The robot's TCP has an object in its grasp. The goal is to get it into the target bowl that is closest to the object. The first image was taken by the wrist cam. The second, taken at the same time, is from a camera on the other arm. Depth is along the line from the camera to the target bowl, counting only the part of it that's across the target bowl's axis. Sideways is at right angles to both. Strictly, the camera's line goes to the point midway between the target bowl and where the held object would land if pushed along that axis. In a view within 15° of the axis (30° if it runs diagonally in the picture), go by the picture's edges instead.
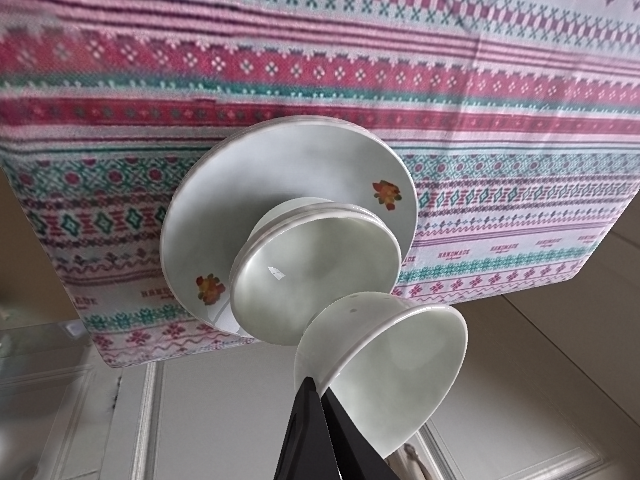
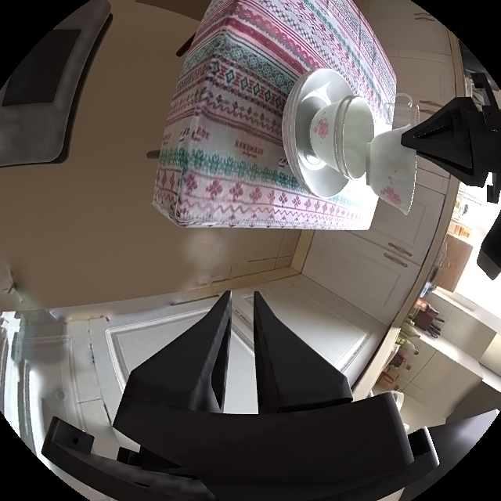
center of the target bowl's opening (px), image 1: x=322, y=289
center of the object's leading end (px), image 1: x=337, y=331
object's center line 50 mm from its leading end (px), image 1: x=389, y=391
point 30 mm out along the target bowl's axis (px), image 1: x=338, y=328
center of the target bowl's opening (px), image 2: x=361, y=139
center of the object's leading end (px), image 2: x=367, y=164
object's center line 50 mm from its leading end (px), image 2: x=407, y=169
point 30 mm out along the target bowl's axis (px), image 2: x=384, y=142
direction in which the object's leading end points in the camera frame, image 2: [-0.79, -0.21, 0.57]
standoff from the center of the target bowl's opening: 11.3 mm
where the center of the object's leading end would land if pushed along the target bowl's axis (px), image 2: x=359, y=162
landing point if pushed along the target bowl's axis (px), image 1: x=331, y=317
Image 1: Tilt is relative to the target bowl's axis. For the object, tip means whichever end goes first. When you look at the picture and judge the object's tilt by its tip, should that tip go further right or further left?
The tip should go further right.
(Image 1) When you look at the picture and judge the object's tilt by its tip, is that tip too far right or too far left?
The tip is too far left.
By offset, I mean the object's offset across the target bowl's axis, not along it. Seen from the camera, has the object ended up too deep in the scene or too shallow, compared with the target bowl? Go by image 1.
Too deep
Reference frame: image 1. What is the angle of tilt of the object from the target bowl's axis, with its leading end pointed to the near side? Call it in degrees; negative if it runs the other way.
-5
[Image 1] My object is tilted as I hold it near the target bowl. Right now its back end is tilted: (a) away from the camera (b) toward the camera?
b
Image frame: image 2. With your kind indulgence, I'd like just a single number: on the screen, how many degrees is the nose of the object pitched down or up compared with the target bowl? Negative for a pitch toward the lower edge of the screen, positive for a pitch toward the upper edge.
-6°
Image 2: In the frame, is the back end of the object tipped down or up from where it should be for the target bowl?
up
